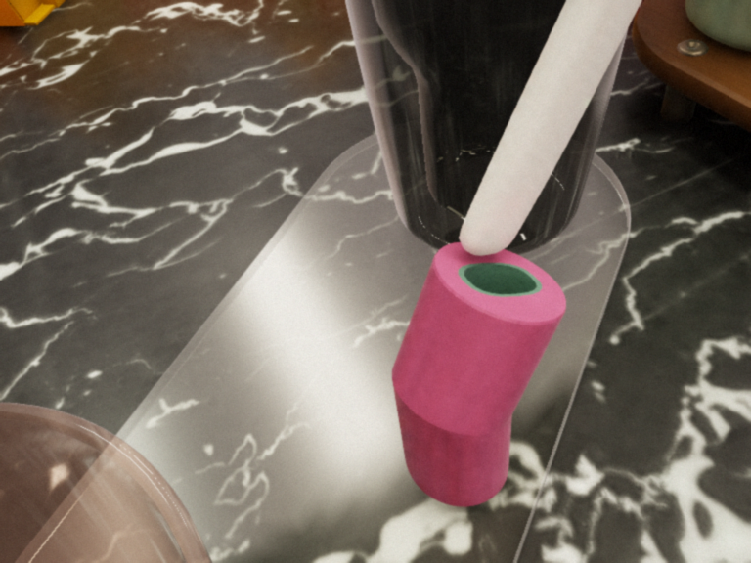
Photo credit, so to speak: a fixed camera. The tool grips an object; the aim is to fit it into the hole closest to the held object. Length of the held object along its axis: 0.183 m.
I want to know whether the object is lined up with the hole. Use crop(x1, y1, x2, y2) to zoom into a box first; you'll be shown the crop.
crop(290, 50, 590, 350)
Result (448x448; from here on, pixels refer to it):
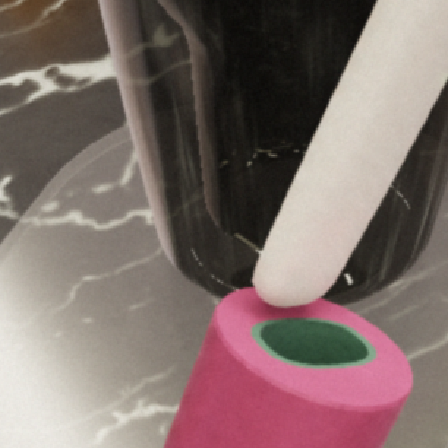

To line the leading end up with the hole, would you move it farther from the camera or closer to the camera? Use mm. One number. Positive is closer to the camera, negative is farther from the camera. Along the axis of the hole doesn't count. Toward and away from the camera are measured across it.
3.9

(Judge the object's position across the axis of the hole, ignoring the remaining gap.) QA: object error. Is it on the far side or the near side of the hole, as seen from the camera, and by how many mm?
Far side, 3.9 mm

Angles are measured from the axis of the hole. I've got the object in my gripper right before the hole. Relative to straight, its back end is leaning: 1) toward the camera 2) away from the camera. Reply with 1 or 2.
1

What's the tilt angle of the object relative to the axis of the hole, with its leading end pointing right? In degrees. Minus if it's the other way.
-4
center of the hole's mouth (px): (314, 342)
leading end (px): (280, 304)
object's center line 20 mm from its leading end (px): (341, 182)
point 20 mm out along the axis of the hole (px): (371, 214)
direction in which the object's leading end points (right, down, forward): [-0.31, 0.77, 0.55]
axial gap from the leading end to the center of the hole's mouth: 1.5 mm
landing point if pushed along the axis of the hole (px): (276, 312)
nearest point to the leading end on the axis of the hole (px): (318, 333)
